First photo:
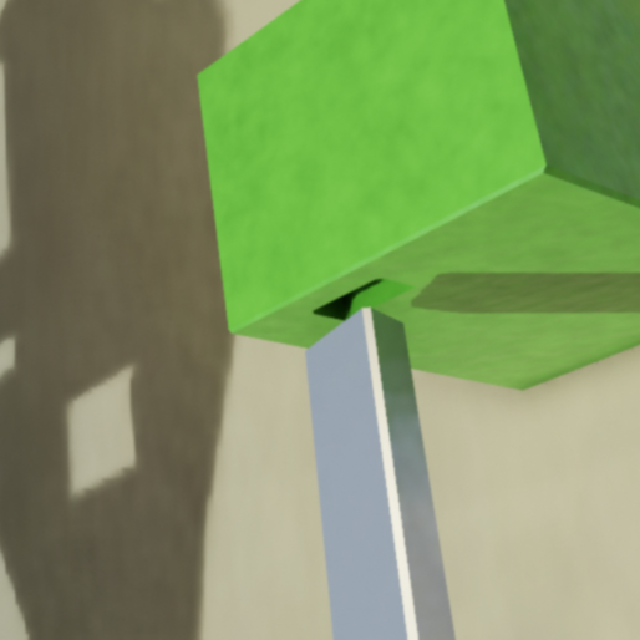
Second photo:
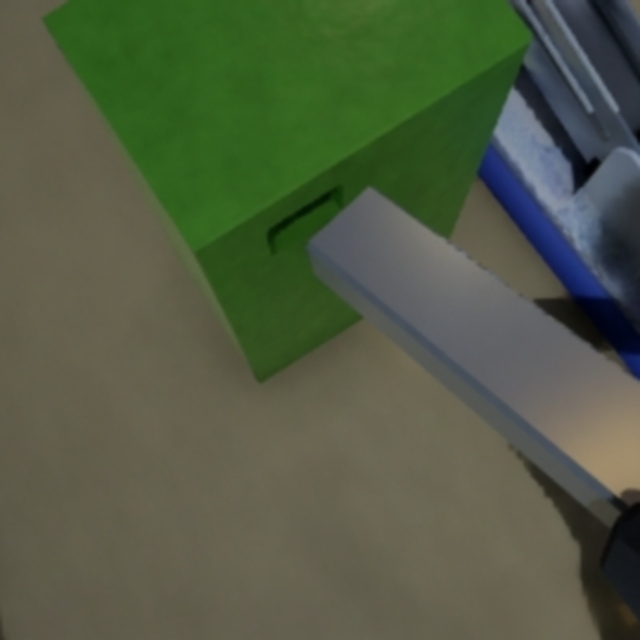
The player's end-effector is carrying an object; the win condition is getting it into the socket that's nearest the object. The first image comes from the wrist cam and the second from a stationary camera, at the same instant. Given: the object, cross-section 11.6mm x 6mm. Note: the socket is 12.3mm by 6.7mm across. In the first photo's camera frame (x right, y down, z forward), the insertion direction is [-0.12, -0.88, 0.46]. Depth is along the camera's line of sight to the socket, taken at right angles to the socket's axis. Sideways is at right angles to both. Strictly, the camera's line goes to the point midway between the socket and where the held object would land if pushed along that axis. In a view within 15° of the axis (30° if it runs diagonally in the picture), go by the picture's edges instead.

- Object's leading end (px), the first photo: [351, 338]
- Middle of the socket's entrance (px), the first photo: [362, 299]
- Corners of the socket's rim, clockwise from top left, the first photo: [308, 312], [379, 277], [416, 286], [346, 320]
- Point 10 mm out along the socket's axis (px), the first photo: [375, 376]
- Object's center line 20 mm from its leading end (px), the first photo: [371, 487]
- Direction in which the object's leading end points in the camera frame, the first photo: [-0.04, -0.71, 0.70]
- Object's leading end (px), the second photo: [342, 230]
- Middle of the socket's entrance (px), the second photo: [305, 220]
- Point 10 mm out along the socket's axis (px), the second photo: [344, 277]
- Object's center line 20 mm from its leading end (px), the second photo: [457, 321]
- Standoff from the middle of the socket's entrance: 6.6 mm
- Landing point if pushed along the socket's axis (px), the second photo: [315, 190]
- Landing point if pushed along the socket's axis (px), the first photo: [343, 287]
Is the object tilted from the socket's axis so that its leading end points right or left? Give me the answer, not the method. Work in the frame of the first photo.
Right
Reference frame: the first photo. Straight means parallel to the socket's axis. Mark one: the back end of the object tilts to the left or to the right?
left
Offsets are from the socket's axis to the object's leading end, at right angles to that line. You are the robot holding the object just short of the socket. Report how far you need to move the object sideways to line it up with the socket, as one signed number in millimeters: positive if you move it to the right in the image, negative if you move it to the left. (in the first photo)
+2.0 mm
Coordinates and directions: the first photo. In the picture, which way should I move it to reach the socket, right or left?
right
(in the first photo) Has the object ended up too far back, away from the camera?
No
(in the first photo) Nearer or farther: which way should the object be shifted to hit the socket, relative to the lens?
Farther
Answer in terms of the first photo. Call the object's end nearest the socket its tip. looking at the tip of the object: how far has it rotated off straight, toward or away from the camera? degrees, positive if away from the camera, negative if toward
+17°
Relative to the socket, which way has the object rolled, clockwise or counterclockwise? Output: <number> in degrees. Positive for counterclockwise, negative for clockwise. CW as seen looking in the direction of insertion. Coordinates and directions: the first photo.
1
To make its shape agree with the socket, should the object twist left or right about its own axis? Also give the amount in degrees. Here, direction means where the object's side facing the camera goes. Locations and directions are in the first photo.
1° right
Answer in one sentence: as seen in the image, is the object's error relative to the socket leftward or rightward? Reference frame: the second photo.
Its error is rightward.
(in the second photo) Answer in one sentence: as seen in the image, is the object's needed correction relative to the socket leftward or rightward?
Its needed correction is leftward.
